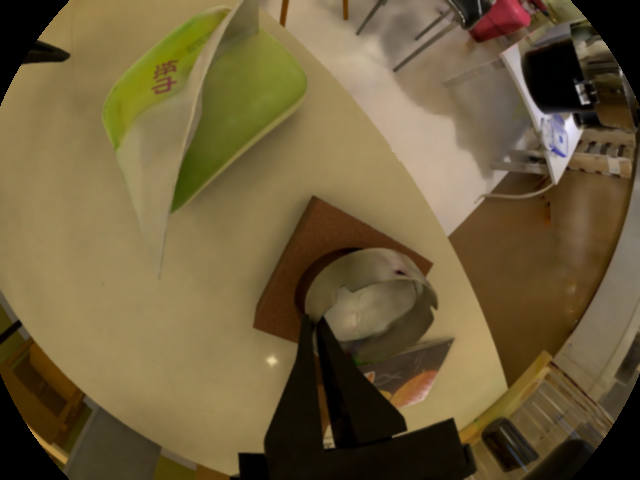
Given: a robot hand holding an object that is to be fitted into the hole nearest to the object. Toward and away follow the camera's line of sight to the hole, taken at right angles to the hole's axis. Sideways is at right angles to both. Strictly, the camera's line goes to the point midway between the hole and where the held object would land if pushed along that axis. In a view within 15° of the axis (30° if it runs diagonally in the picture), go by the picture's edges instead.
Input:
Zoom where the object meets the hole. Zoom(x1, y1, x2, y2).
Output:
zoom(230, 190, 460, 420)
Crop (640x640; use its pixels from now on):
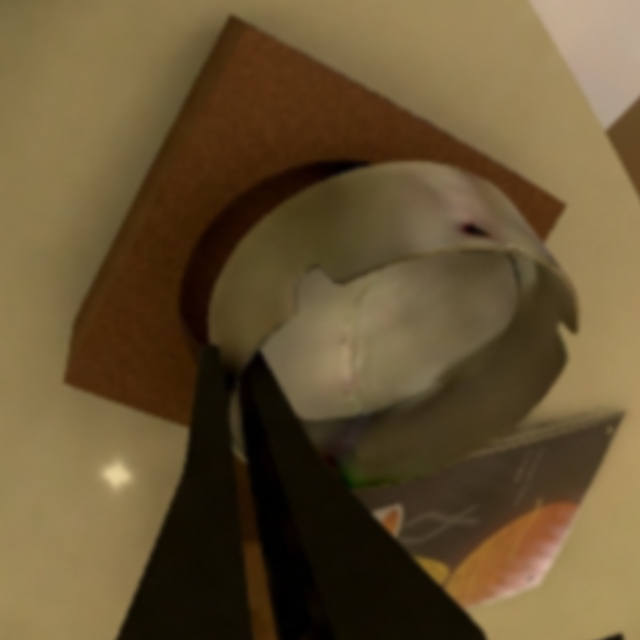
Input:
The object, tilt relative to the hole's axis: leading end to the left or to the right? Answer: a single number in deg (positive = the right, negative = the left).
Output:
+7
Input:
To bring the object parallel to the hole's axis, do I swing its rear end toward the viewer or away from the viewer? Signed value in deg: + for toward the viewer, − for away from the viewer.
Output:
+12
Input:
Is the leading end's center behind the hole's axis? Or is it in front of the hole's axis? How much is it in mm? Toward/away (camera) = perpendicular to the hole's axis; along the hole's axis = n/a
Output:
in front, 7.5 mm
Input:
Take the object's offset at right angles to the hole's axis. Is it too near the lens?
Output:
Yes
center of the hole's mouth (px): (327, 300)
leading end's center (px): (373, 299)
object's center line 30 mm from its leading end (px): (412, 391)
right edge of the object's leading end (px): (518, 224)
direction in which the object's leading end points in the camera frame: [-0.15, -0.49, 0.86]
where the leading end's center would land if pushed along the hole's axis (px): (349, 261)
